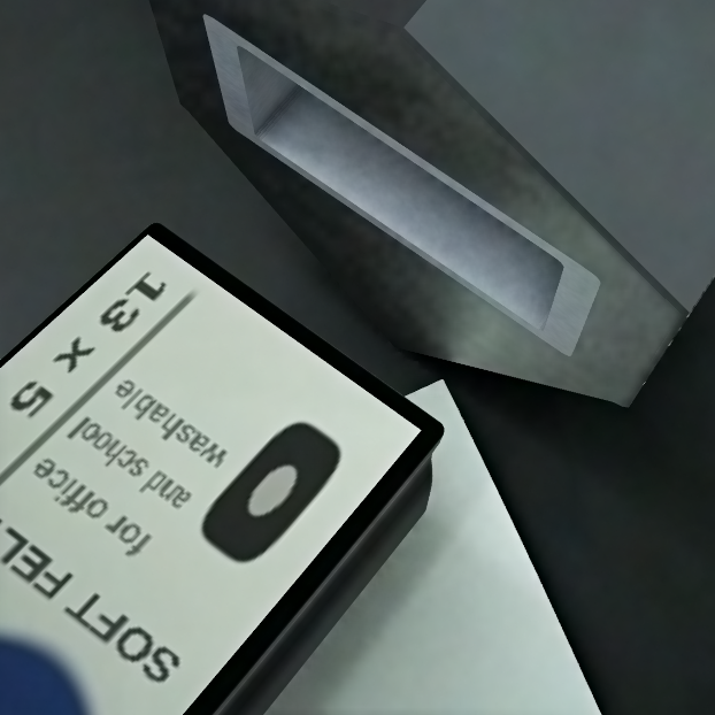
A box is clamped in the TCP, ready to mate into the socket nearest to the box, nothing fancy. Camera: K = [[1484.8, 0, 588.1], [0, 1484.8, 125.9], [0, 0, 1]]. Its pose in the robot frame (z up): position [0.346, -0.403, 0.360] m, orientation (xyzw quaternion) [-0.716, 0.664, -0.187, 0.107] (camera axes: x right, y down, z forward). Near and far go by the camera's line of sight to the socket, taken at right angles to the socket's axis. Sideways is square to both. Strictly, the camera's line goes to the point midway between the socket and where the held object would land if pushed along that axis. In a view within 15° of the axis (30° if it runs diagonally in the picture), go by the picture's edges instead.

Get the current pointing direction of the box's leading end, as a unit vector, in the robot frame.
[0.82, -0.54, -0.21]
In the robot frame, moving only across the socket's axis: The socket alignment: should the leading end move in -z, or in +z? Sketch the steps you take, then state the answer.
Move right ≈ -3.8 mm, along [-0.50, -0.84, -0.21]
Move away from the camera ≈ -9.3 mm, along [0.11, 0.18, -0.98]
z: -3.8 × -0.21 + -9.3 × -0.98 = 9.9 mm
So: +z
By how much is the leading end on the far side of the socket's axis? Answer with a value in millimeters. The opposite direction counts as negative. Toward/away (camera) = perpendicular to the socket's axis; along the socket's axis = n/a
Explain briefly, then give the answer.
Leading end at (297, 365), socket at (397, 195)
Gap along the axis ≈ 26.6 mm
Pushed straight in, it lands at (406, 225)
Its miss has a component of 18.1 px away from the camera
Scale that way ≈ 1.96 px/mm
Offset = 18.1 / 1.96 = 9.2 mm
So: 9.2
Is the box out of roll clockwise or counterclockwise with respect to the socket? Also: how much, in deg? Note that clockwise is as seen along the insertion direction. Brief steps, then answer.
Across its leading end, its midline runs from (161, 266) to (439, 469)
Matched to the socket, that would run from (161, 260) to (437, 474)
So it's rolled about 4° counterclockwise
So: Counterclockwise, 4°
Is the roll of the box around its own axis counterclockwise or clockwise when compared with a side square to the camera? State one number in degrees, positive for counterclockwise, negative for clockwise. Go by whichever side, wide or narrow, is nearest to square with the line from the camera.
17
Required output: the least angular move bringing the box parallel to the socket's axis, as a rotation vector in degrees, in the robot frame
[-6, -10, 3]
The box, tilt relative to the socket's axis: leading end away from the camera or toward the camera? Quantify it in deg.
Away, 11°
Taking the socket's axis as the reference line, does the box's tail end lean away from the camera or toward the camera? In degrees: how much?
Toward, 11°
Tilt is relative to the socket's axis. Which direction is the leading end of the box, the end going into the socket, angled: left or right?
right
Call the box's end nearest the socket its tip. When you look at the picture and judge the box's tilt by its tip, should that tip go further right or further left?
The tip should go further left.
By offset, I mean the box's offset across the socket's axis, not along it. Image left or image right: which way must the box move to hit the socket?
Image left
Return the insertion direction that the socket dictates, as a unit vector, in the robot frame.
[0.86, -0.51, 0.00]
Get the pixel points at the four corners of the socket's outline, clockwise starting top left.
(235, 42), (566, 265), (542, 332), (254, 136)
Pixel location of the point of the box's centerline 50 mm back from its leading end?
(34, 645)
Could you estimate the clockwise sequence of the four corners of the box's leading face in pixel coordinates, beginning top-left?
(157, 213), (450, 425), (429, 508), (166, 313)
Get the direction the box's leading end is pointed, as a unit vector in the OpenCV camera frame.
[0.55, -0.61, 0.58]
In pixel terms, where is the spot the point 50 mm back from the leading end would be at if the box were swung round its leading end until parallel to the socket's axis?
(58, 670)
